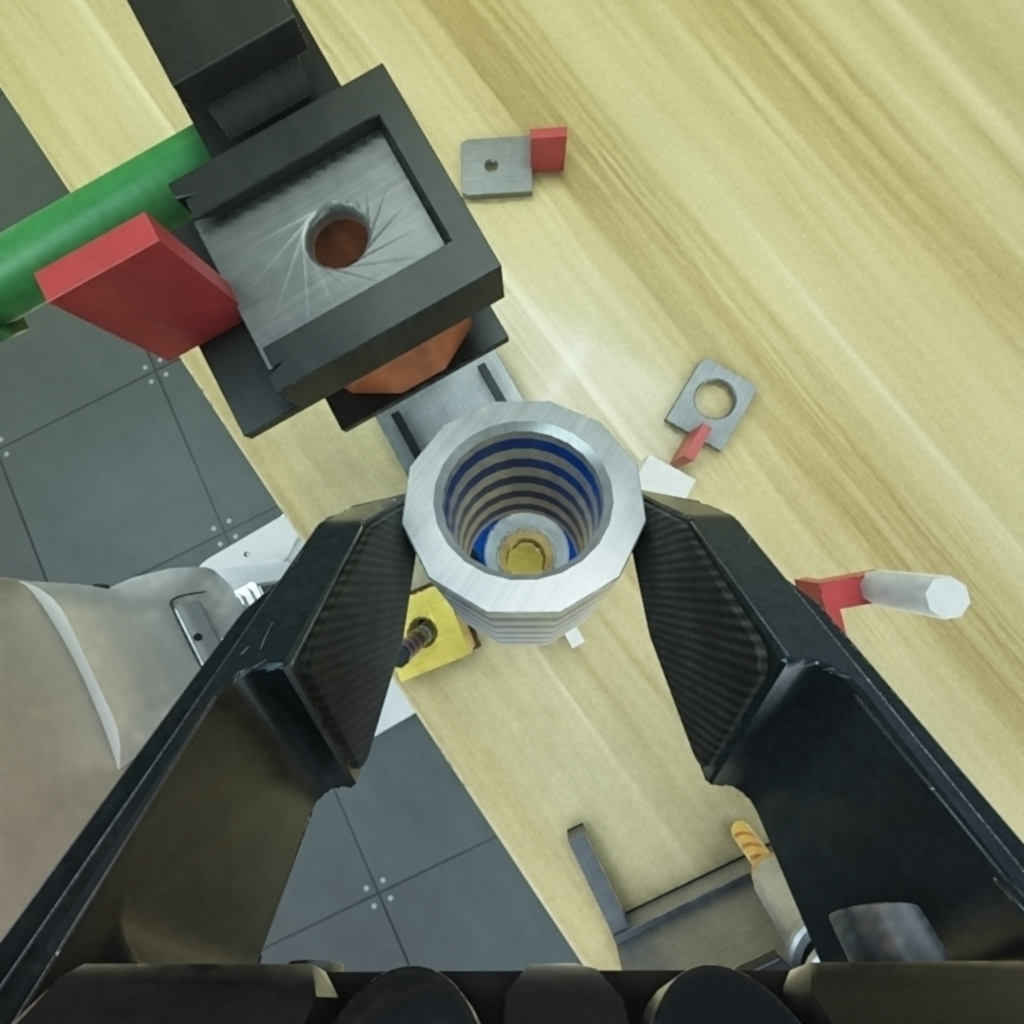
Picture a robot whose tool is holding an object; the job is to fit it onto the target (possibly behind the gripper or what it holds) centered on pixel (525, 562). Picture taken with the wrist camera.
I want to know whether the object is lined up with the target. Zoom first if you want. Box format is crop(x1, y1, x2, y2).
crop(390, 410, 630, 650)
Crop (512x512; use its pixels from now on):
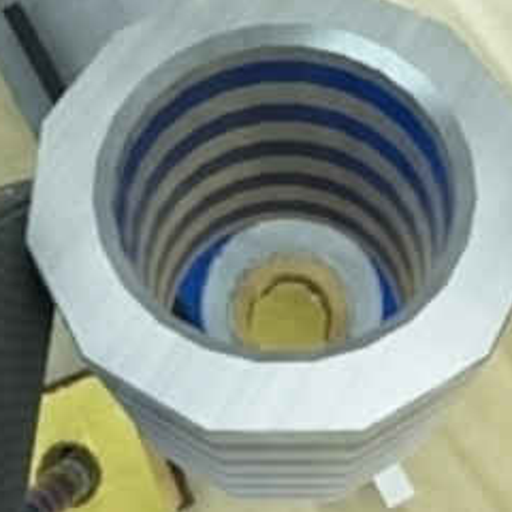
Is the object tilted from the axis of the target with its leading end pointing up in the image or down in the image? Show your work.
Leading end at (284, 327)
30 mm back along its center line: (283, 239)
If it were straight, that would be at (280, 347)
The difference has a component of 107.5 px up in the image
At about 9.62 px/mm, that's 107.5 / 9.62 = 11.2 mm
Its back end leans asin(11.2 / 30) = 22° that way, so its leading end points down in the image
Final answer: Down
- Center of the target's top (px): (288, 324)
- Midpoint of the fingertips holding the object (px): (281, 191)
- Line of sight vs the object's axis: 18°
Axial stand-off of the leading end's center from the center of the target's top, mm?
Hard to tell from nearly end-on: roughly 0 to 14 mm. A look from the side would help.
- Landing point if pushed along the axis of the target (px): (285, 322)
